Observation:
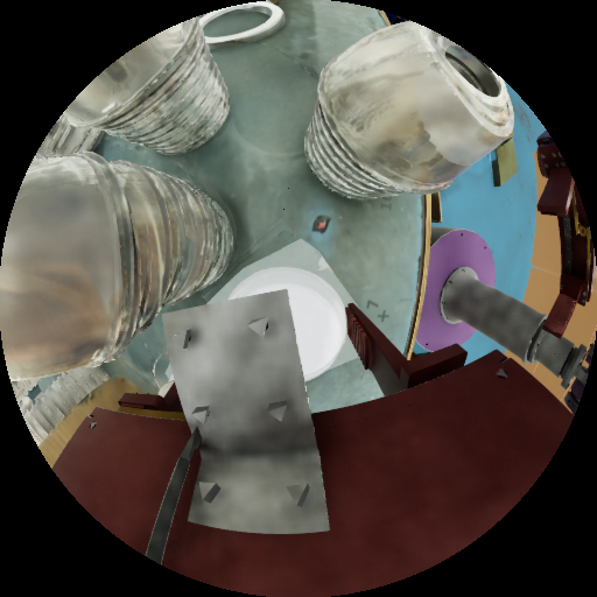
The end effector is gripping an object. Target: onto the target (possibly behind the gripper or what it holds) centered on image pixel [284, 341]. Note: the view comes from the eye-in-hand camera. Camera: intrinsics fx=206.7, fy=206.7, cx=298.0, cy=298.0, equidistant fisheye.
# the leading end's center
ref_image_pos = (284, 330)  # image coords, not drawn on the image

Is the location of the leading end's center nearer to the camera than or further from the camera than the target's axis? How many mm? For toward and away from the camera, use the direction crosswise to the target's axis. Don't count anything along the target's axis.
nearer, 13.4 mm

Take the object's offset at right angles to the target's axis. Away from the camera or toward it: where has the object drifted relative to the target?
Toward it
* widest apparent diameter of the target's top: 116 px
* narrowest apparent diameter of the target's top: 100 px
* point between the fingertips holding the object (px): (284, 331)
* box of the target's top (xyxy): [227, 284, 342, 384]
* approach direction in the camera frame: [-0.04, -0.33, 0.94]
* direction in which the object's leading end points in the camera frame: [-0.05, -0.35, 0.93]
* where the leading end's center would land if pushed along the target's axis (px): (285, 325)
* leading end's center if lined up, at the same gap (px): (284, 346)
